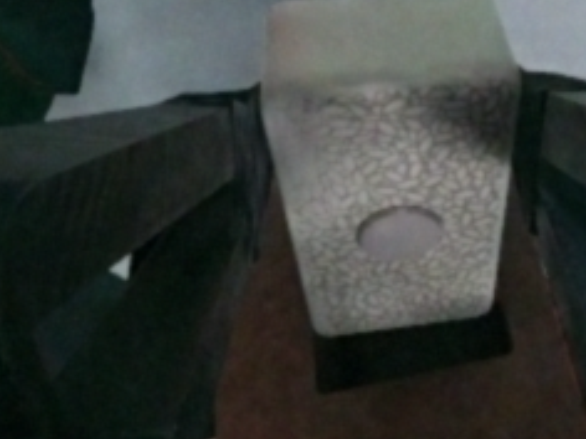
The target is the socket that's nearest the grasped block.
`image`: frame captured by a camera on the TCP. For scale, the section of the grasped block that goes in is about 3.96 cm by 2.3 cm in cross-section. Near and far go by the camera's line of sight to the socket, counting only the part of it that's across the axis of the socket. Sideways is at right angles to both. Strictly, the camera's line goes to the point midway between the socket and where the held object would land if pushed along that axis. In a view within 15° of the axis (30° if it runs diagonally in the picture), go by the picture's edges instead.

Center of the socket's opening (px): [407, 316]
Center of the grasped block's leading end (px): [399, 283]
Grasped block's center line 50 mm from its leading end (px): [385, 133]
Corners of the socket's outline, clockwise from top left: [309, 283], [488, 244], [515, 352], [316, 396]
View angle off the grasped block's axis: 31.7 deg
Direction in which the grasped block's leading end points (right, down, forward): [0.00, 0.67, 0.74]
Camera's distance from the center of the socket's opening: 16.6 cm
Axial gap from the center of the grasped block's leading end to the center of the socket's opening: 6 mm
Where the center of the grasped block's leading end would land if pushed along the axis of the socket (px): [403, 294]
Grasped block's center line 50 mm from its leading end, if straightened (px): [348, 153]

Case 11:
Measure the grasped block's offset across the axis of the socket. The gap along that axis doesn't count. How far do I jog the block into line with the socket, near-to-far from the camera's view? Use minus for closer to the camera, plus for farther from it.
-6 mm

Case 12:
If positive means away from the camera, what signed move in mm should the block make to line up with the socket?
-6 mm

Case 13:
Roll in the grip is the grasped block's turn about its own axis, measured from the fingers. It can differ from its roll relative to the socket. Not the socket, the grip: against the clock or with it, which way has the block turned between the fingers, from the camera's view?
against

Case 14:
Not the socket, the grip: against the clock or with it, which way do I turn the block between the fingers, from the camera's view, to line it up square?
with

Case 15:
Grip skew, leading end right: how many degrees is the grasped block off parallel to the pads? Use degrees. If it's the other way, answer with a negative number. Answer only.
1.9

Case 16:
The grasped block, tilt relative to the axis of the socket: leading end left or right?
Left

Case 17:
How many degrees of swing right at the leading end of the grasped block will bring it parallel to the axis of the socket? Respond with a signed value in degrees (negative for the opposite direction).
8.4
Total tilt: 8.6 deg
